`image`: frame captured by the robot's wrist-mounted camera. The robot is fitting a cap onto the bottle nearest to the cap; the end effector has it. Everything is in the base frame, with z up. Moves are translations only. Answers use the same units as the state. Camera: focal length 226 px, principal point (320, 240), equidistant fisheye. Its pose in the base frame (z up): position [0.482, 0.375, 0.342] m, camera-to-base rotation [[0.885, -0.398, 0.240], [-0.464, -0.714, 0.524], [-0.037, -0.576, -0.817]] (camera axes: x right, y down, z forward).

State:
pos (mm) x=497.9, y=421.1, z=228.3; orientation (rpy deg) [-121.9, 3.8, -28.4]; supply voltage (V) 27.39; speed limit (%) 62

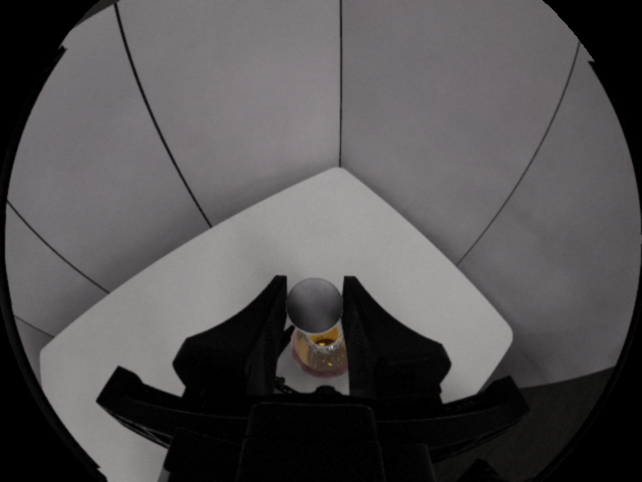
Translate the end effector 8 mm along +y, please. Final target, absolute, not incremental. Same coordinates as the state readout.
x=497.9, y=429.1, z=228.3
